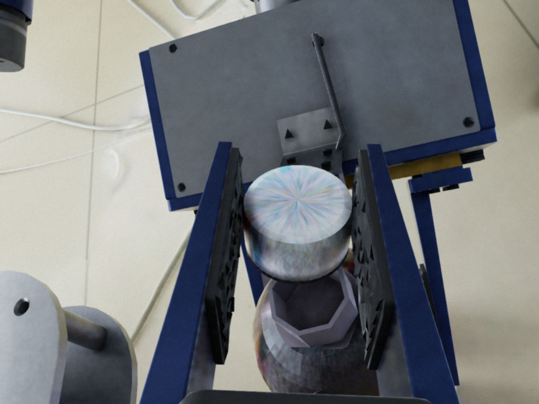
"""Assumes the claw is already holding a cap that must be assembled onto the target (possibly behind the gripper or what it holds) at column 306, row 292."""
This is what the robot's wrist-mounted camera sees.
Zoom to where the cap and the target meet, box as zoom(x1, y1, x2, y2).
zoom(170, 160, 400, 390)
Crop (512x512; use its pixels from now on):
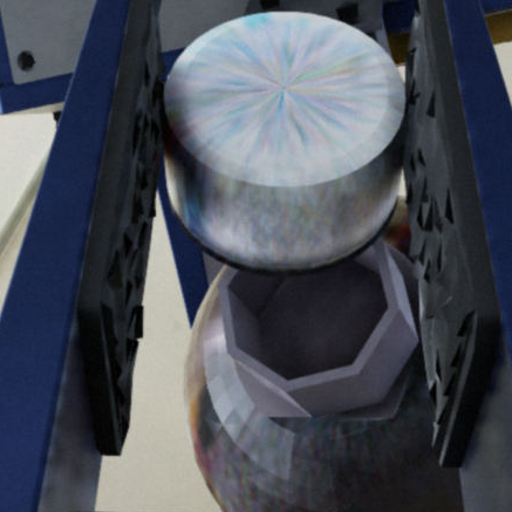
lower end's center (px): [282, 179]
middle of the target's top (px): [304, 296]
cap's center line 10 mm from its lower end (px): [282, 131]
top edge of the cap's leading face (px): [279, 95]
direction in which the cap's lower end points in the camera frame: [0.04, 0.69, 0.73]
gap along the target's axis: 9.8 mm
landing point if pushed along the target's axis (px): [300, 207]

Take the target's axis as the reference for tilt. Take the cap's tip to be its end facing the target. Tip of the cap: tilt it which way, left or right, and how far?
16.0° to the right

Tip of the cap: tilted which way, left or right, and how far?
16.0° to the left

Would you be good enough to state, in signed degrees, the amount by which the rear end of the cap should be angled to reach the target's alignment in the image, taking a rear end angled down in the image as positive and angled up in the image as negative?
+12.4°

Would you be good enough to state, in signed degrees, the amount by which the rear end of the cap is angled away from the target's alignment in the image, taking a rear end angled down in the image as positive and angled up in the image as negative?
-12.4°

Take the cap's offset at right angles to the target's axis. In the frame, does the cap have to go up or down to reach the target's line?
It has to go down in the frame.

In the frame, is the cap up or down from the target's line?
It's up from the line in the frame.
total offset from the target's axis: 13.5 mm
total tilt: 20.4°
